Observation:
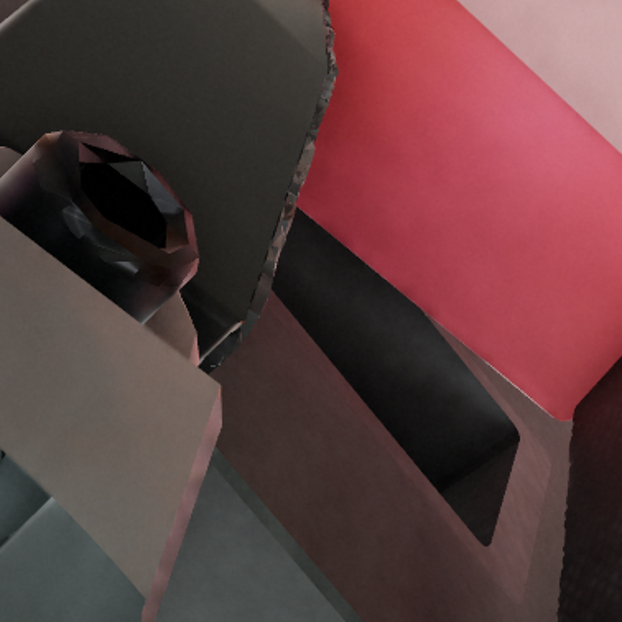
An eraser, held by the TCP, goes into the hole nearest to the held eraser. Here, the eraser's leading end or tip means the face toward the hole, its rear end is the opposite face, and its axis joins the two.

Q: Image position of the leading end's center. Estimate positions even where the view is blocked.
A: (380, 259)
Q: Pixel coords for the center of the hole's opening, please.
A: (346, 291)
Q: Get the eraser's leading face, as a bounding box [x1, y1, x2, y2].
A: [191, 92, 567, 432]
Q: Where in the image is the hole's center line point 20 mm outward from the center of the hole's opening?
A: (527, 156)
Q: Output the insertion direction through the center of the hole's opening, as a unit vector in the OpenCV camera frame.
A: [-0.77, 0.58, 0.26]
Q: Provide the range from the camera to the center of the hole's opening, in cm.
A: 10.4 cm
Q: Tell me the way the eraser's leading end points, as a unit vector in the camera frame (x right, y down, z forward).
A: [-0.67, 0.74, 0.02]
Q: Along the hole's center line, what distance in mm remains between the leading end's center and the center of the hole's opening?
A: 4.3 mm
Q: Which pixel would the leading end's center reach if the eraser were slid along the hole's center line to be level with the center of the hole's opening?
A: (342, 287)
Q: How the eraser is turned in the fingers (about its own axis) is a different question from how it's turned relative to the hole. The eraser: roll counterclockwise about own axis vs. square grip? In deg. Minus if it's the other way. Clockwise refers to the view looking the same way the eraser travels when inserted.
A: -0.3
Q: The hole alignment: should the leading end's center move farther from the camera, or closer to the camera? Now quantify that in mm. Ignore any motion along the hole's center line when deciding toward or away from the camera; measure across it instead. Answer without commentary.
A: farther, 0.2 mm
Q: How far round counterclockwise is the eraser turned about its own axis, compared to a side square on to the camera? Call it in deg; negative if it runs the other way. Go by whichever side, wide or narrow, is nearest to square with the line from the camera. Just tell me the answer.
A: +15.8
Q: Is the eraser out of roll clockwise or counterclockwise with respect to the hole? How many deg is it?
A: counterclockwise, 13.0°
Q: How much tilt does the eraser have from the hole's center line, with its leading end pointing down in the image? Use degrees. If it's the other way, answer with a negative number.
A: +11.3
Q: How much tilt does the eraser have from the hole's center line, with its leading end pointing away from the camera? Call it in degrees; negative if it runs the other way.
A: -14.1
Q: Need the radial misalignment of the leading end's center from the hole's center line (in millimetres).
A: 0.5 mm
